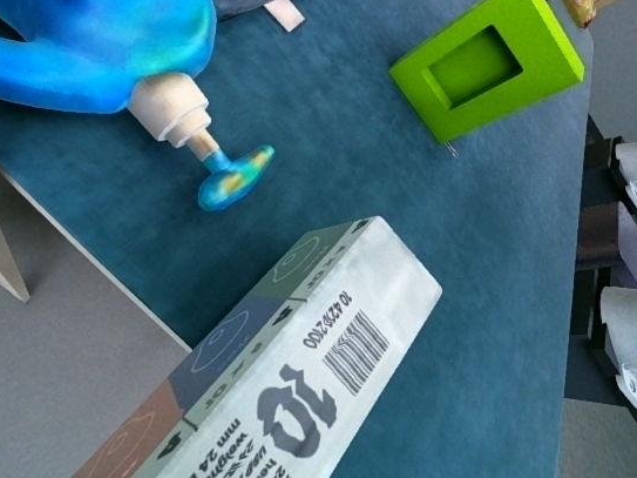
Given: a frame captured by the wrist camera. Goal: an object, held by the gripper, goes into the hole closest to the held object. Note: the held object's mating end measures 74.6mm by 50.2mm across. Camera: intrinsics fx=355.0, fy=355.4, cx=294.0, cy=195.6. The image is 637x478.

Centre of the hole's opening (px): (468, 71)
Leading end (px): (367, 256)
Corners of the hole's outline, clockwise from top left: (419, 71), (493, 22), (524, 72), (447, 111)
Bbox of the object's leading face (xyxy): [308, 211, 445, 290]
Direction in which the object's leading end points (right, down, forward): [0.64, -0.61, 0.46]
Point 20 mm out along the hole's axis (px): (463, 80)
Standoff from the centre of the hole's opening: 249.7 mm
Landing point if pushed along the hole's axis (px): (474, 75)

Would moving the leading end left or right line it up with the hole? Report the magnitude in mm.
7.0 mm left

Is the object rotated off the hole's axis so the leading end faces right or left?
Right

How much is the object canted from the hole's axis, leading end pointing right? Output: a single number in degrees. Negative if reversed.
7

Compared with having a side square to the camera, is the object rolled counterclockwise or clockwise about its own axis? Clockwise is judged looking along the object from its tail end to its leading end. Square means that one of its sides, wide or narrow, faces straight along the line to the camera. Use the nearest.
Clockwise

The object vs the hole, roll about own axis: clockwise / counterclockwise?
Counterclockwise

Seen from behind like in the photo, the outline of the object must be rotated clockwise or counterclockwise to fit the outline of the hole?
clockwise

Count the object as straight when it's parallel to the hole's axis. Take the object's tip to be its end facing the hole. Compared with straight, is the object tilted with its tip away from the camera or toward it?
It's tilted with its tip toward the camera.

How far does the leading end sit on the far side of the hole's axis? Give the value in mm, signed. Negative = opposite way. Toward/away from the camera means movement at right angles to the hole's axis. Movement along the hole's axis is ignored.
0.9
